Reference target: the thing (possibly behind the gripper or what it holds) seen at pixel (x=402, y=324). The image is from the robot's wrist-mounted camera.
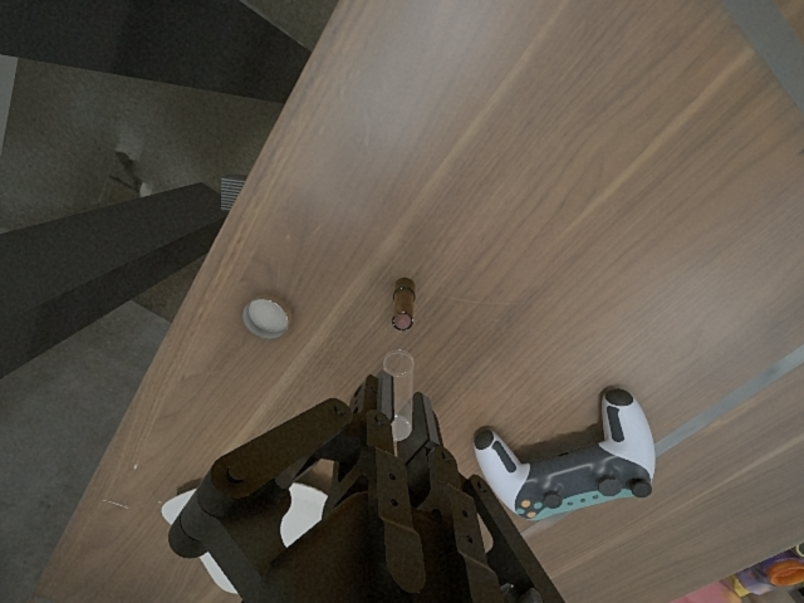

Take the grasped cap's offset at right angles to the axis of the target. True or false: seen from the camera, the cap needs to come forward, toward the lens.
True

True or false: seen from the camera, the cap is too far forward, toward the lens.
False

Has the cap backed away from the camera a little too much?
Yes
